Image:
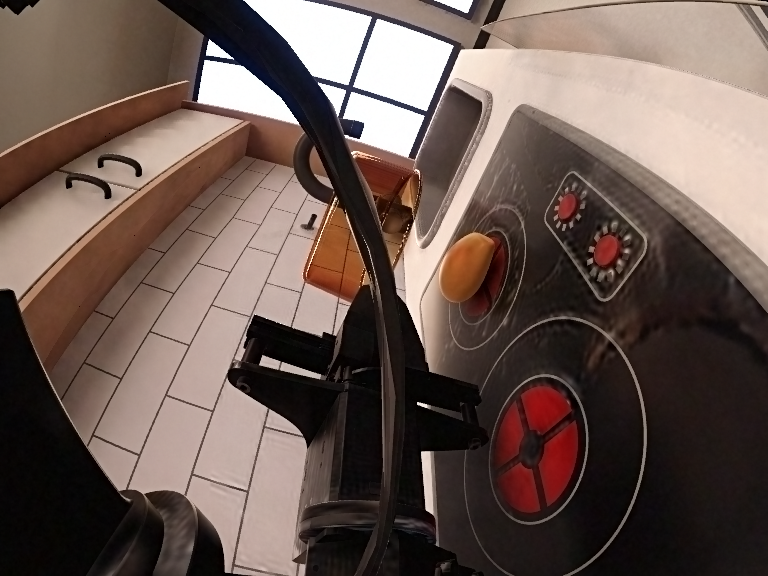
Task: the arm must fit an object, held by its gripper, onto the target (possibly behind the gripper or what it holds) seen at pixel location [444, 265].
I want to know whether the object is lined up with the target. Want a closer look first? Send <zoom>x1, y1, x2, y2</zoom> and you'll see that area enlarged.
<zoom>250, 110, 530, 390</zoom>
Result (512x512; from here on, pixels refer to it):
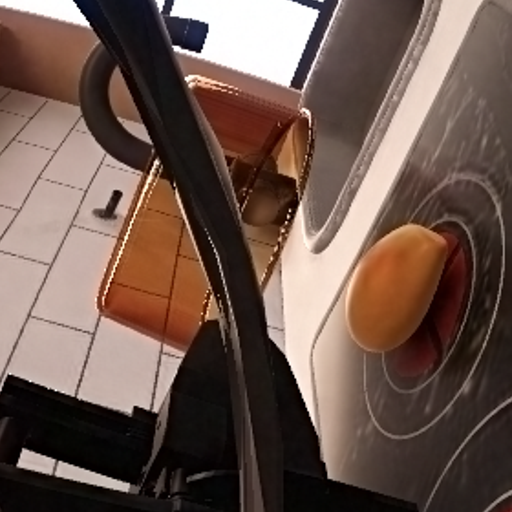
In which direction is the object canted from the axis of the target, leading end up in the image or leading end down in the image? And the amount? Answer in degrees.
5° down
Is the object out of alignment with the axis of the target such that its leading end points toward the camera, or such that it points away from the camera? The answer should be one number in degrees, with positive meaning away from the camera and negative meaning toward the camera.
2
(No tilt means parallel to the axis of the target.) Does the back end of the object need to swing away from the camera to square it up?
Yes
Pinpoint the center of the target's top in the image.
(355, 283)
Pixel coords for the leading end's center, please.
(253, 236)
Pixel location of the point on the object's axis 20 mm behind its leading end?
(193, 212)
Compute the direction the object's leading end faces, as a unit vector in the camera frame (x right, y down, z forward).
[0.91, 0.34, 0.23]
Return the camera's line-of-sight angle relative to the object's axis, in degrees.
79
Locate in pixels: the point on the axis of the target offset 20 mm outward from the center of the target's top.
(298, 265)
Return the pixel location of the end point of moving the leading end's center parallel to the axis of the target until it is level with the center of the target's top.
(359, 269)
